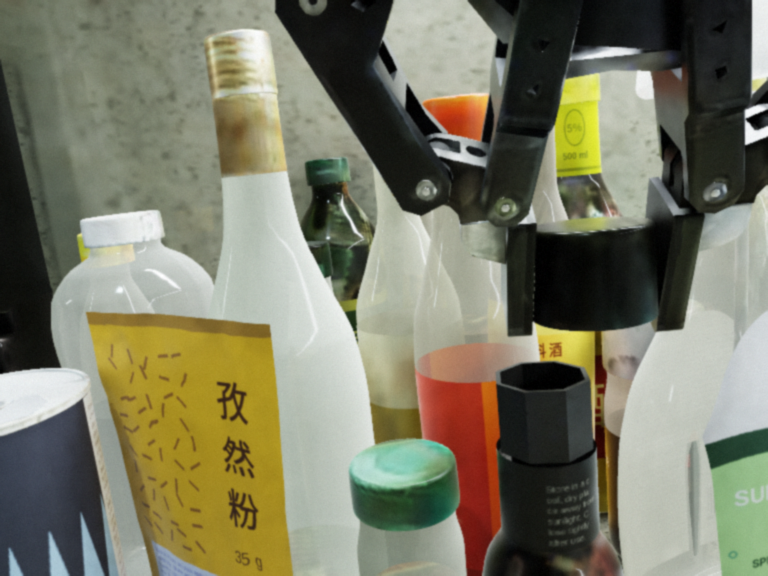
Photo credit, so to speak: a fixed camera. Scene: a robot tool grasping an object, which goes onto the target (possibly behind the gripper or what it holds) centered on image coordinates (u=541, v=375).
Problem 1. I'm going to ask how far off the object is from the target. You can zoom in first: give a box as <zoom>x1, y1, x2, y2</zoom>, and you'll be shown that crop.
<zoom>418, 180, 768, 530</zoom>
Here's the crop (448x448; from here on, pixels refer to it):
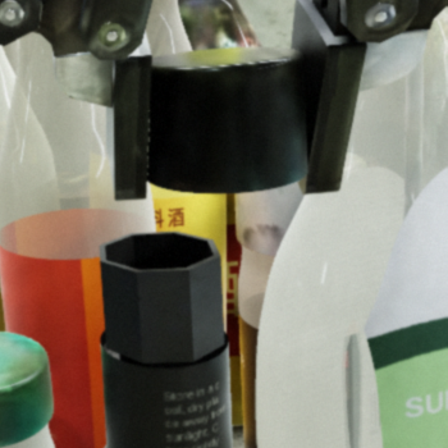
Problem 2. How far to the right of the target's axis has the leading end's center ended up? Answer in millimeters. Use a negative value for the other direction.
15.1
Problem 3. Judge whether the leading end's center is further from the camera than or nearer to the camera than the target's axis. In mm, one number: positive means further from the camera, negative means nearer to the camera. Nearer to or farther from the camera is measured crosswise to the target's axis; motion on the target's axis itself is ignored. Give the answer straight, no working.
-7.3
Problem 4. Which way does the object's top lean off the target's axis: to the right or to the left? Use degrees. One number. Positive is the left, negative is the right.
0.2
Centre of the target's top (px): (157, 250)
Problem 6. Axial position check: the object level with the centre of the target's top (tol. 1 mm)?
No
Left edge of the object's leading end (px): (142, 176)
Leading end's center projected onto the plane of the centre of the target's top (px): (227, 260)
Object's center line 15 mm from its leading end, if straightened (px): (220, 105)
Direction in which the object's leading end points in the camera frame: [0.11, 0.98, 0.18]
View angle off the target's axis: 70.2°
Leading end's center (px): (223, 173)
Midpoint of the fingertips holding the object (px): (217, 173)
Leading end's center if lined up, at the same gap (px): (152, 167)
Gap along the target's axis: 20.1 mm
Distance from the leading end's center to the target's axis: 16.8 mm
